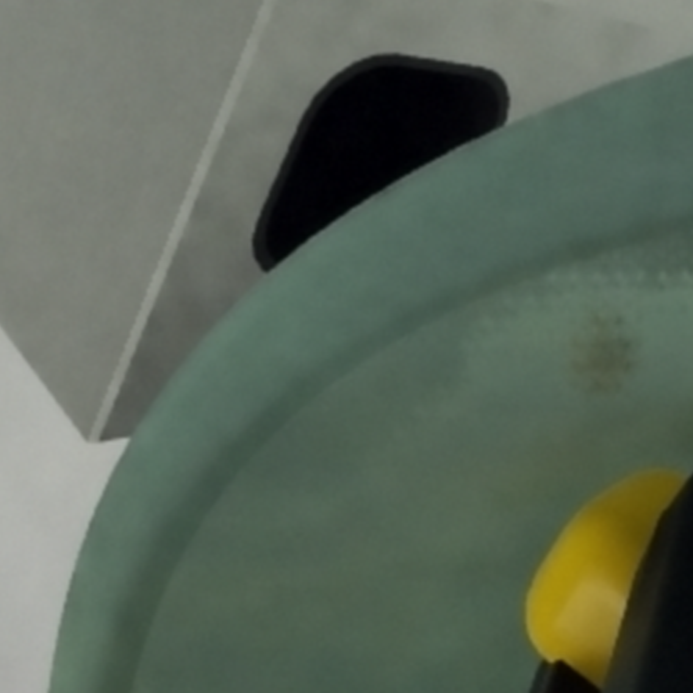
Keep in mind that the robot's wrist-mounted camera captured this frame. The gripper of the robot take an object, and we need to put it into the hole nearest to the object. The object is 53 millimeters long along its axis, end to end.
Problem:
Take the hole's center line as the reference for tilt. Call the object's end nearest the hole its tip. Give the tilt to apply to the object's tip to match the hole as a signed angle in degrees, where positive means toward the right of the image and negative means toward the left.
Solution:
+5.6°

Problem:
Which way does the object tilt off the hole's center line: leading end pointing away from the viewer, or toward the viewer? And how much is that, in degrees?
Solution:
8.1 deg toward

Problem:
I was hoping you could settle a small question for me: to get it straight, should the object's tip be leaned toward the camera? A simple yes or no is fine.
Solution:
No

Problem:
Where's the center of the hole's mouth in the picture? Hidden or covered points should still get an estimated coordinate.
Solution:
(388, 173)

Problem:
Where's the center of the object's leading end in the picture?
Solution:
(577, 529)

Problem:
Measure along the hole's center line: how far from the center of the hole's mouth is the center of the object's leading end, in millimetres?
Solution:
29.8 mm

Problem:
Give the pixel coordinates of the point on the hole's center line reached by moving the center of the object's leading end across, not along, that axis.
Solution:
(669, 448)

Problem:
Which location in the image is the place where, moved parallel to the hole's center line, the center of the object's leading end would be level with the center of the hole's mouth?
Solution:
(300, 235)
